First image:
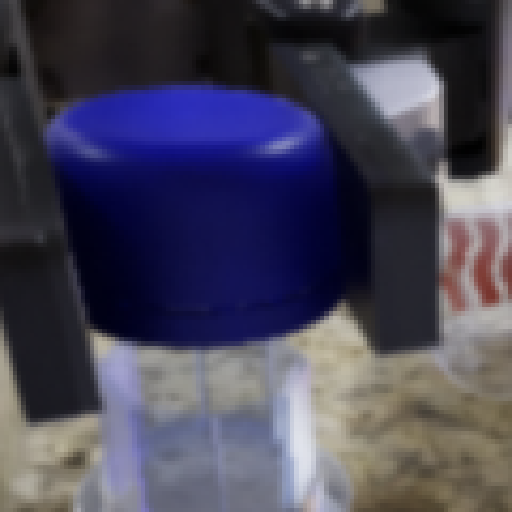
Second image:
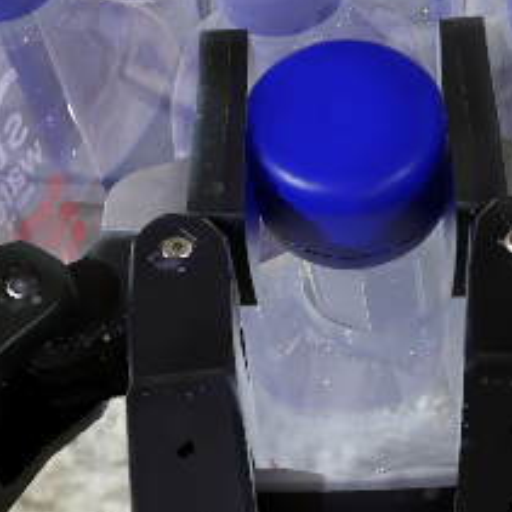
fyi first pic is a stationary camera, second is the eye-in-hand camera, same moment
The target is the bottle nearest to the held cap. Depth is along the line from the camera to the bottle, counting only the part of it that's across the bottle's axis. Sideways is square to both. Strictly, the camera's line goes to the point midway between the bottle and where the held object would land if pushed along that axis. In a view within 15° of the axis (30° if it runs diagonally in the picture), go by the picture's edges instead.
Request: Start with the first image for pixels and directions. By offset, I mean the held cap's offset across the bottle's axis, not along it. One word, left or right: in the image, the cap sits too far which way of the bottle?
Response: right
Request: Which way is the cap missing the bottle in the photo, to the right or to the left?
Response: It's missing it to the right.
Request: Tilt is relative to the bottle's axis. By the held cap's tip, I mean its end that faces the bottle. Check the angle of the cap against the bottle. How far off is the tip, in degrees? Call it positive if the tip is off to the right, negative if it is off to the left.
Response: +2°
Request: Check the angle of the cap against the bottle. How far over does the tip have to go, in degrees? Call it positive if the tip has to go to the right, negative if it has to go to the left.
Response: -2°
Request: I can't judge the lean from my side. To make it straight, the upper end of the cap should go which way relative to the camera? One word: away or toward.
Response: toward
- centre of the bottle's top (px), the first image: (203, 365)
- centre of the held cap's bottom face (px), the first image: (211, 296)
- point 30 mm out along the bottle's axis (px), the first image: (176, 115)
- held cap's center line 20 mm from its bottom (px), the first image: (188, 119)
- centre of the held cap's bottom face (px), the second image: (352, 185)
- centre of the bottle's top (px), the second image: (368, 217)
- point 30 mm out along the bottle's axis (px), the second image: (350, 95)
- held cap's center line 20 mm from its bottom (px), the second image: (341, 112)
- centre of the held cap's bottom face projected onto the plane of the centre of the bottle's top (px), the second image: (357, 218)
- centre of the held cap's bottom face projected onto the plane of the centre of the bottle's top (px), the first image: (218, 364)
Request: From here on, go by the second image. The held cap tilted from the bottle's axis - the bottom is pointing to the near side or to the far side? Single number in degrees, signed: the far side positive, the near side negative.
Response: 6
